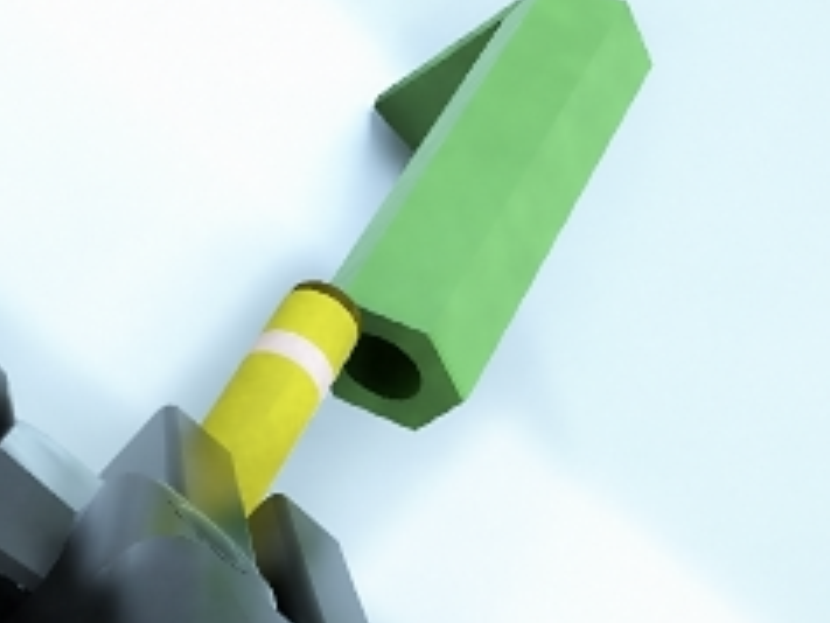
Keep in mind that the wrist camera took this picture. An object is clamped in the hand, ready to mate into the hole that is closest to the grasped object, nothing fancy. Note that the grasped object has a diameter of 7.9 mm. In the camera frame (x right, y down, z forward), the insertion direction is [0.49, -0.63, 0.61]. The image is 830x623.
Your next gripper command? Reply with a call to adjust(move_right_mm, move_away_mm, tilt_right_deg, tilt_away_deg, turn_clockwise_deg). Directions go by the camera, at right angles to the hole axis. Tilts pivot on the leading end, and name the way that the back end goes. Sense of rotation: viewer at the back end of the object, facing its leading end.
adjust(7.1, 6.7, -1, 4, 0)
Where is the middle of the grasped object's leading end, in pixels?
(327, 308)
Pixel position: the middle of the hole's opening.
(379, 367)
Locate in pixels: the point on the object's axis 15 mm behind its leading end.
(258, 419)
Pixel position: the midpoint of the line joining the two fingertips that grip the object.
(166, 575)
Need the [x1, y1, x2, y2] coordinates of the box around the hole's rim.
[338, 333, 421, 400]
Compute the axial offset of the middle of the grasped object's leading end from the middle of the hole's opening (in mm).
2.4 mm
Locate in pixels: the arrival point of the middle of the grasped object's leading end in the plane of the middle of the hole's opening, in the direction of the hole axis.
(338, 291)
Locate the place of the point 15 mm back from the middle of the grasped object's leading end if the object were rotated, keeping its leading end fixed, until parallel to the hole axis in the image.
(251, 423)
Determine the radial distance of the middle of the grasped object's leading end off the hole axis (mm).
9.8 mm
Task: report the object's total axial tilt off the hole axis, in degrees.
4°
